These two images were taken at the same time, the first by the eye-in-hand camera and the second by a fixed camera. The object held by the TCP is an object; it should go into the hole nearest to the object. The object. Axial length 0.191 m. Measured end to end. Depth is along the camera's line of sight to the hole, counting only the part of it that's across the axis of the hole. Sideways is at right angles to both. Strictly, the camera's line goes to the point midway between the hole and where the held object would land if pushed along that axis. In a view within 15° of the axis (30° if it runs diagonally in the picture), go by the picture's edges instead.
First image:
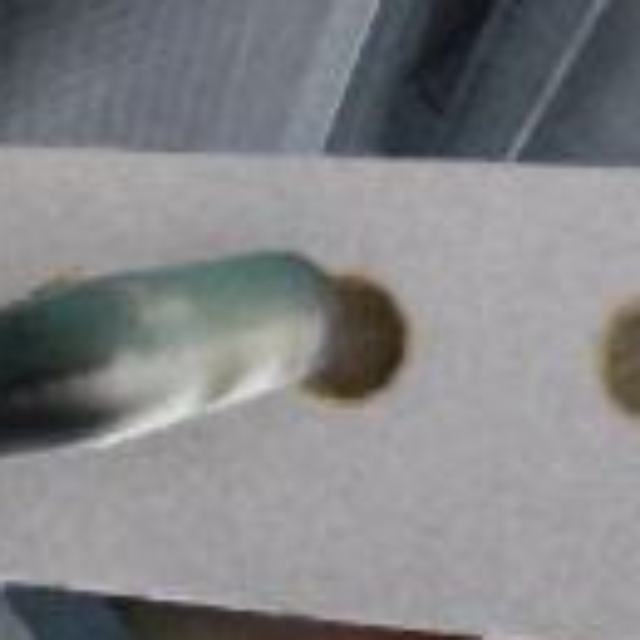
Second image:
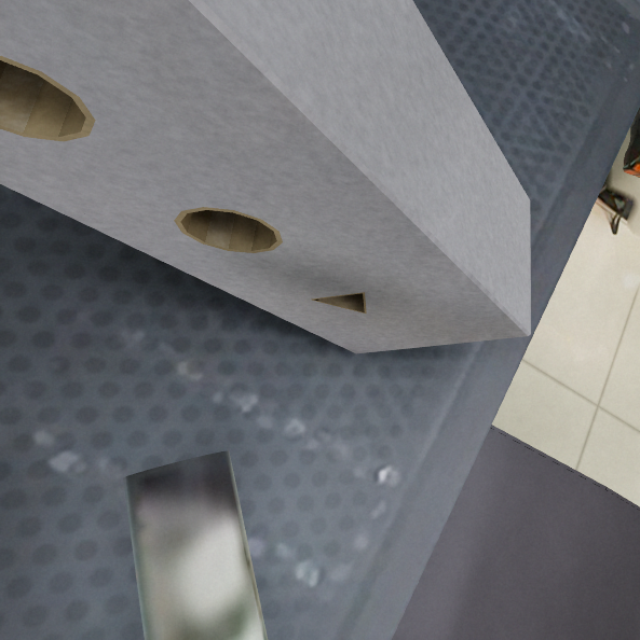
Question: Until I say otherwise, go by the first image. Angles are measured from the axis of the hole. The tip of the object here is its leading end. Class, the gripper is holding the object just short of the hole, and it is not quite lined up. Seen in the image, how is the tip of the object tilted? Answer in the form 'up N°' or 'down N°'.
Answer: up 9°

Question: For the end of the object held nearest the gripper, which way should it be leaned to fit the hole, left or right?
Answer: right
